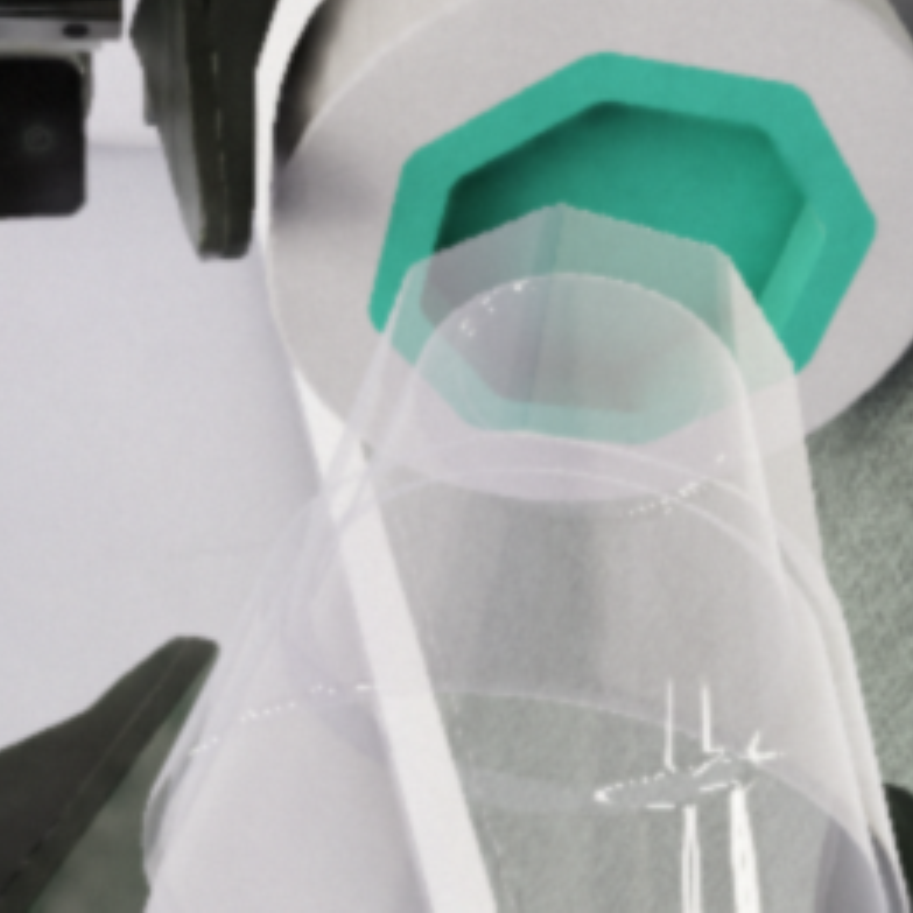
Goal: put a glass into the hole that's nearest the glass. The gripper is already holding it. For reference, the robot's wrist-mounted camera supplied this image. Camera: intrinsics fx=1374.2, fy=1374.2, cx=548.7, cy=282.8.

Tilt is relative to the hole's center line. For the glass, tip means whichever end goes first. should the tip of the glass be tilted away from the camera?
no

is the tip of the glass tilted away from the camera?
yes

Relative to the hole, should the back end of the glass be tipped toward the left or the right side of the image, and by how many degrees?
Toward the right side, 11.7 degrees

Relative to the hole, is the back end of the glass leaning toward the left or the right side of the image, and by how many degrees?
Toward the left side, 11.7 degrees

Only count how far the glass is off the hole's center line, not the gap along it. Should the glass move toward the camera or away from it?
away

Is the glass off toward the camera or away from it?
toward
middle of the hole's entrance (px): (623, 272)
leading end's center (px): (582, 374)
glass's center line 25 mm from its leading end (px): (569, 488)
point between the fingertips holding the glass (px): (521, 809)
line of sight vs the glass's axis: 41.6 degrees
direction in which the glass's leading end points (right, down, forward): [0.10, -0.61, 0.79]
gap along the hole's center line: 27.0 mm
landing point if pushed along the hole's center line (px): (561, 266)
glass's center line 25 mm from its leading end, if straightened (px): (606, 494)
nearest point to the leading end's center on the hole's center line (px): (649, 379)
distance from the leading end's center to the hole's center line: 11.2 mm
